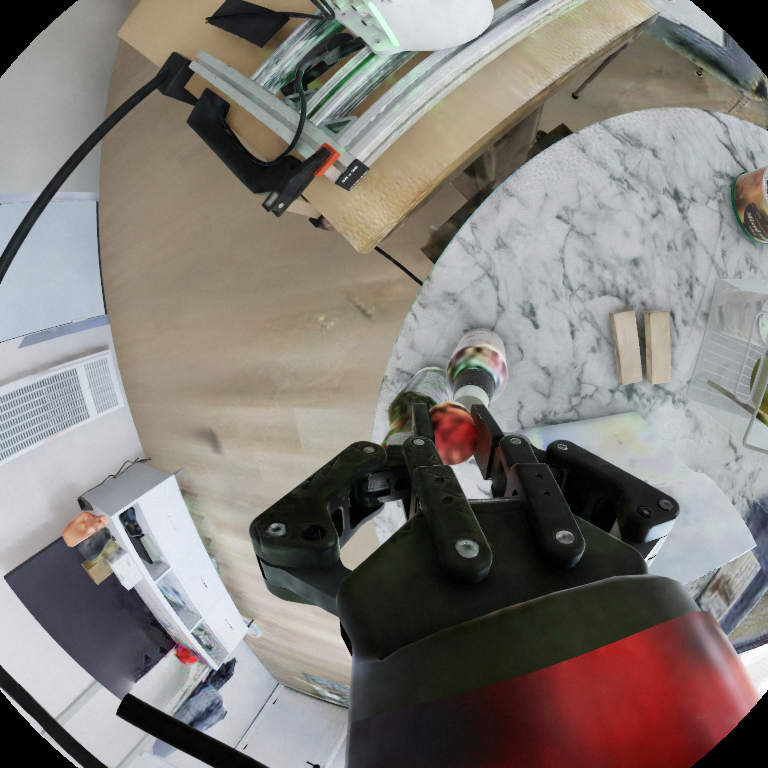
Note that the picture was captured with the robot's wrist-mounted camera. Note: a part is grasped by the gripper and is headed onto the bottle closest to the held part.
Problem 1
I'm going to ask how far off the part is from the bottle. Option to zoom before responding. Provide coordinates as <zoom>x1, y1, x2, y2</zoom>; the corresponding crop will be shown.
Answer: <zoom>370, 340, 500, 470</zoom>
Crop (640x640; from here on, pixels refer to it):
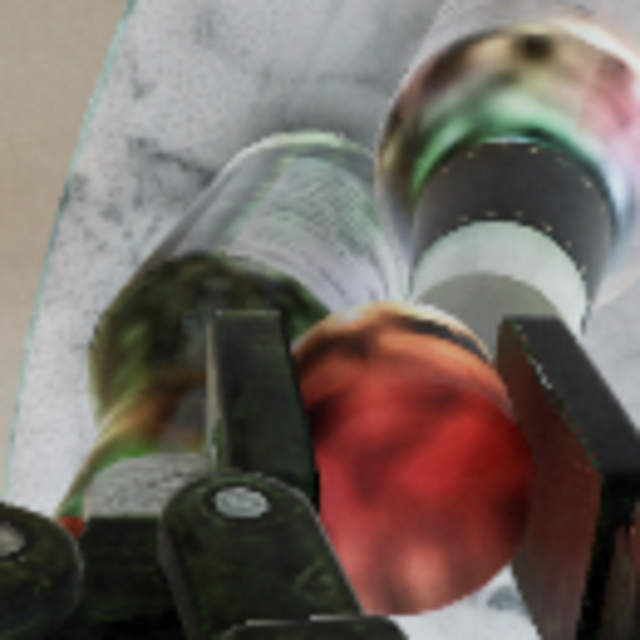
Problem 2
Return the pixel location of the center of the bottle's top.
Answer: [485, 360]
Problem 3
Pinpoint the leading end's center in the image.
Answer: [381, 412]
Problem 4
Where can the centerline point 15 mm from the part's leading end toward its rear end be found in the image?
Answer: [405, 479]
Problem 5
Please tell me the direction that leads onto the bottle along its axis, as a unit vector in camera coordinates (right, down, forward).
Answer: [0.31, -0.29, 0.90]
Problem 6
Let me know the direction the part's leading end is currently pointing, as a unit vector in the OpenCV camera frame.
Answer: [0.02, -0.31, 0.95]
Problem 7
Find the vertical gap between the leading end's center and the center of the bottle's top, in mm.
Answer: 21.9 mm
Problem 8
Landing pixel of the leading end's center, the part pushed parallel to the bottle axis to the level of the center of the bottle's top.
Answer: [409, 335]
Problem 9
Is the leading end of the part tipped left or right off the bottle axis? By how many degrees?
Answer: Left, 17°
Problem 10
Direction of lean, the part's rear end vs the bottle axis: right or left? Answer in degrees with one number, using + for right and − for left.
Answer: 17
